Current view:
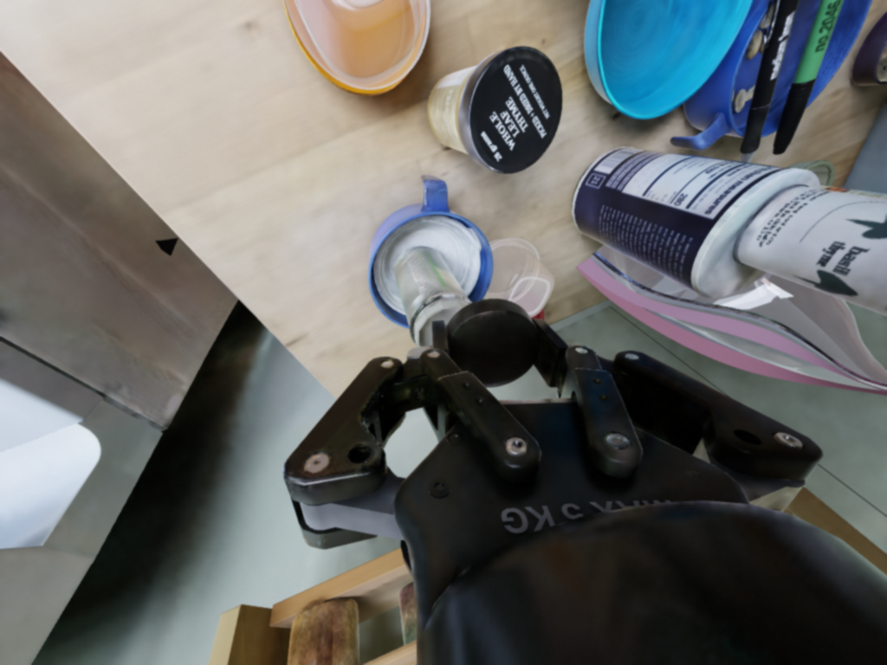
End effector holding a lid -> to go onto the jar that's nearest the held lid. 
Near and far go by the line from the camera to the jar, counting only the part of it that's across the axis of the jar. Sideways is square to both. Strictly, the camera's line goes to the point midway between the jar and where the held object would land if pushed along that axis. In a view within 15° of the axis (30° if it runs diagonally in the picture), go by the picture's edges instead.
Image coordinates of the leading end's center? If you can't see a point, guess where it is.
[488, 339]

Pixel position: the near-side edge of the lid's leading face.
[471, 303]

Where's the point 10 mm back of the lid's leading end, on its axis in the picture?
[492, 350]

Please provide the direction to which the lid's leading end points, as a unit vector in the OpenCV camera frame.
[-0.07, -0.54, 0.84]

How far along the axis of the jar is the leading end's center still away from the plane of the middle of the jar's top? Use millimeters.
31 mm

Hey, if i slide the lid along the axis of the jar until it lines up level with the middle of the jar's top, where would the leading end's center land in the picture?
[469, 310]

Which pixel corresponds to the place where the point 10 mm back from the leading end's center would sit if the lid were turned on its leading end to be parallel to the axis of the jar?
[495, 350]

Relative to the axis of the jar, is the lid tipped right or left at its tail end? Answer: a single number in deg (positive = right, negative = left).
-9

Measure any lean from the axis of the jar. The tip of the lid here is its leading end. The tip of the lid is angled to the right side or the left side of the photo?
It is angled to the right side.

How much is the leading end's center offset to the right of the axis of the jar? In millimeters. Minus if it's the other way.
19

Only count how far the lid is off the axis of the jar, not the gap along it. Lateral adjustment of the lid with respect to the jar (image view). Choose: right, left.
Left

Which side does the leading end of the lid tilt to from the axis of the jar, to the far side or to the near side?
Far side

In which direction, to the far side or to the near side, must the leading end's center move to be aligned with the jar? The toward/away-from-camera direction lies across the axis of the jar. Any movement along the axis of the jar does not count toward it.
Far side

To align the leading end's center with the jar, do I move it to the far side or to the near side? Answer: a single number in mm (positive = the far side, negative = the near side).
10
